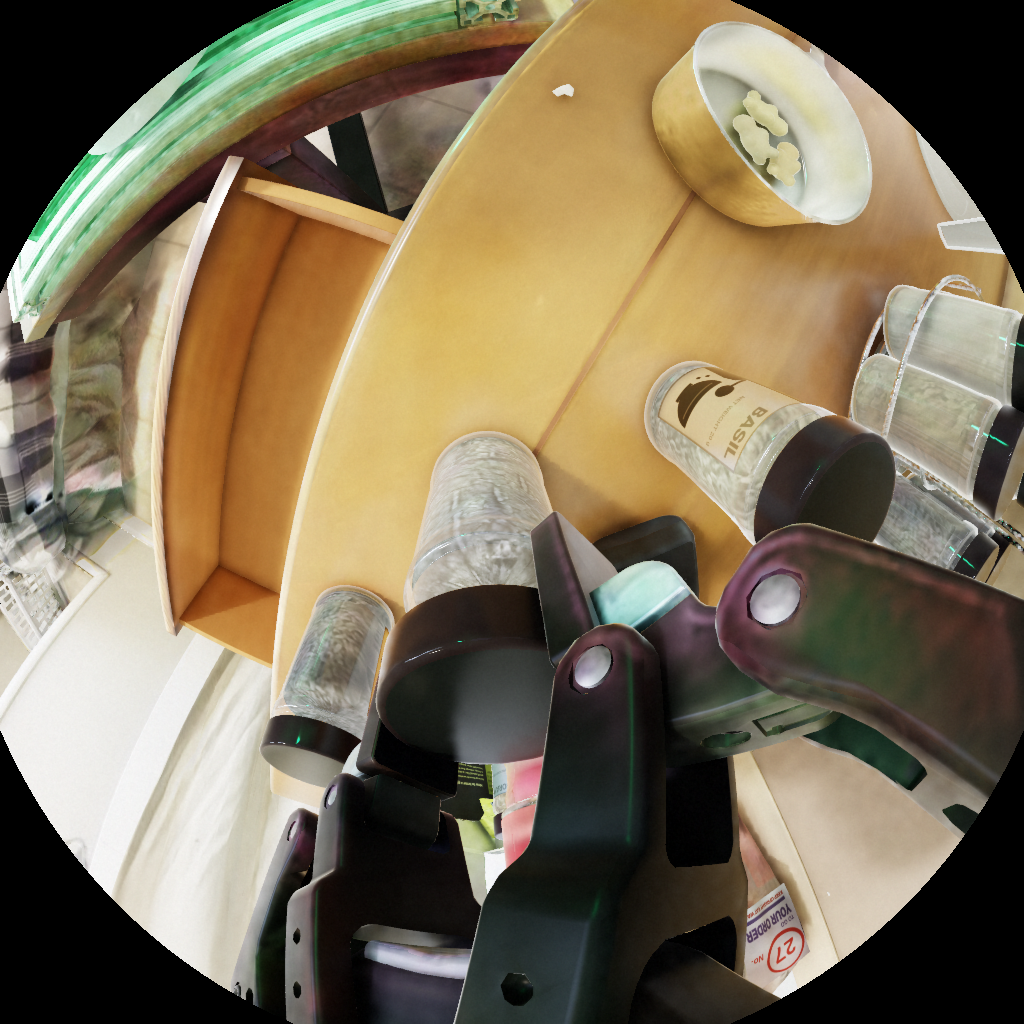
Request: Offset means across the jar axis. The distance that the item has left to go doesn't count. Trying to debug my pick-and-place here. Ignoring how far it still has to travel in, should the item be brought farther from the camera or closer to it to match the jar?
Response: Farther
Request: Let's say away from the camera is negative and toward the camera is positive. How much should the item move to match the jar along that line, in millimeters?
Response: -2 mm
